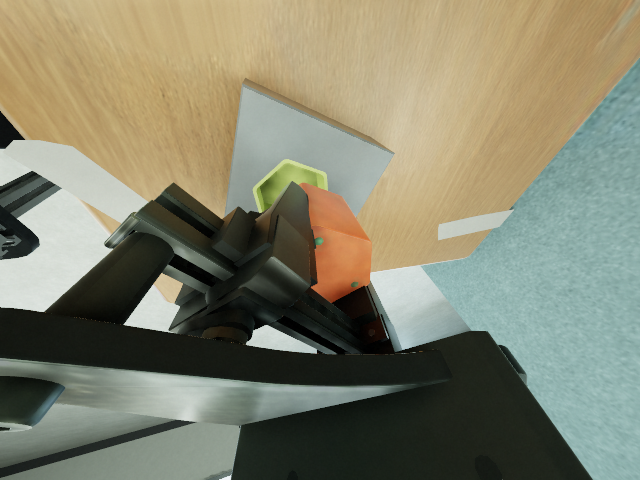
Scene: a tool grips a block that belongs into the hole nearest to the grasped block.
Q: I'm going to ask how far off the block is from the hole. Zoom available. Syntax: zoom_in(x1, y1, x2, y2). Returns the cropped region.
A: zoom_in(170, 140, 370, 340)
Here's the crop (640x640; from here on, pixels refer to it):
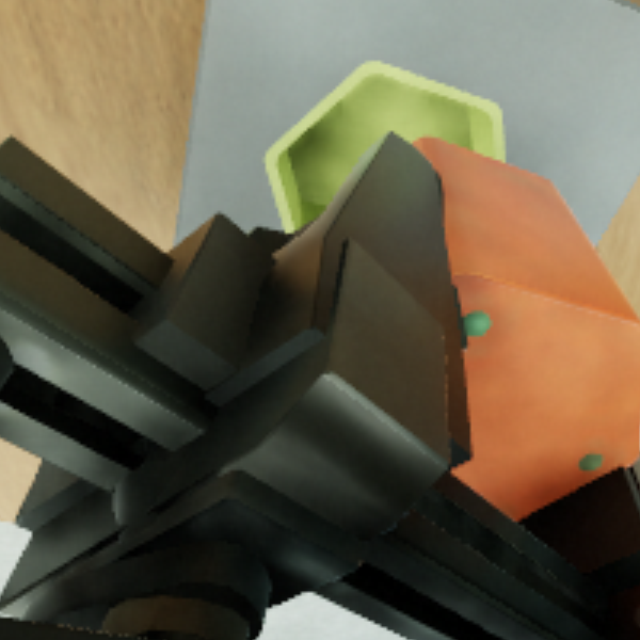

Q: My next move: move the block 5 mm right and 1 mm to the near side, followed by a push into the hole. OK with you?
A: Not yet. That move goes the wrong way. Swing the block's rear end 3° right and 8° to the far side, pivoting on its leading end. Shift the block 5 mm left and 1 mm to the near side. Then guide it straight in.
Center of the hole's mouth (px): [393, 190]
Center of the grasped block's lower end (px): [441, 263]
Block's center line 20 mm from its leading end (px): [456, 335]
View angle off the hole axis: 31°
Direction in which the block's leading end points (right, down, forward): [-0.16, -0.57, 0.80]
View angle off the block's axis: 31°
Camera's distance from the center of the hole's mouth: 12.3 cm
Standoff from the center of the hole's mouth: 24 mm
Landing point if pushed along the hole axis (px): [417, 189]
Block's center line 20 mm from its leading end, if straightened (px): [467, 347]
